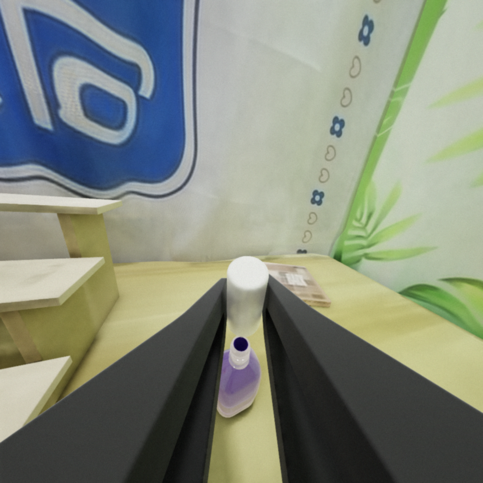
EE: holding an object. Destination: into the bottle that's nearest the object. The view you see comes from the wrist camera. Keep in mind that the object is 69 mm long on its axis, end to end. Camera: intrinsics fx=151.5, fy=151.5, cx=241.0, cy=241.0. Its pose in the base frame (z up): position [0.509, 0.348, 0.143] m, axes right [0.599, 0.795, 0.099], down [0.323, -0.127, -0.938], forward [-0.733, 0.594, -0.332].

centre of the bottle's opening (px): (240, 343)
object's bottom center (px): (241, 334)
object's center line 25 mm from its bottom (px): (243, 320)
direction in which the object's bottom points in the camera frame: [-0.03, 0.73, 0.68]
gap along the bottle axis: 4 mm
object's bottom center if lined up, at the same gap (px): (241, 339)
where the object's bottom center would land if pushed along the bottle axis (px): (241, 339)
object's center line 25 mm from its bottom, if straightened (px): (245, 303)
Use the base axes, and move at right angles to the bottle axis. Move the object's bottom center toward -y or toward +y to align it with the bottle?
-y
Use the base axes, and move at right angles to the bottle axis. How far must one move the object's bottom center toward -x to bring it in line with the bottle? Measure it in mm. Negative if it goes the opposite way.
-2
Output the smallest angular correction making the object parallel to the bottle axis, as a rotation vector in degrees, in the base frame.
[-17, -17, 0]
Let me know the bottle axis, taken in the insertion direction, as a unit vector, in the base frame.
[0.00, 0.00, -1.00]
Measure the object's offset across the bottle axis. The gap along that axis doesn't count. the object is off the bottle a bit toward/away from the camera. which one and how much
away, 3 mm
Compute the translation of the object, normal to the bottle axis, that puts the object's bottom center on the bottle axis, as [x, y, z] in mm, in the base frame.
[2.4, -2.1, 0.0]
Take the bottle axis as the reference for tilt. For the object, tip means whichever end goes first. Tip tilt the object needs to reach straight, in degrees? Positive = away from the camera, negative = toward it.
-24°
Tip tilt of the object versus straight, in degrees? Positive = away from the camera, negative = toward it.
+24°
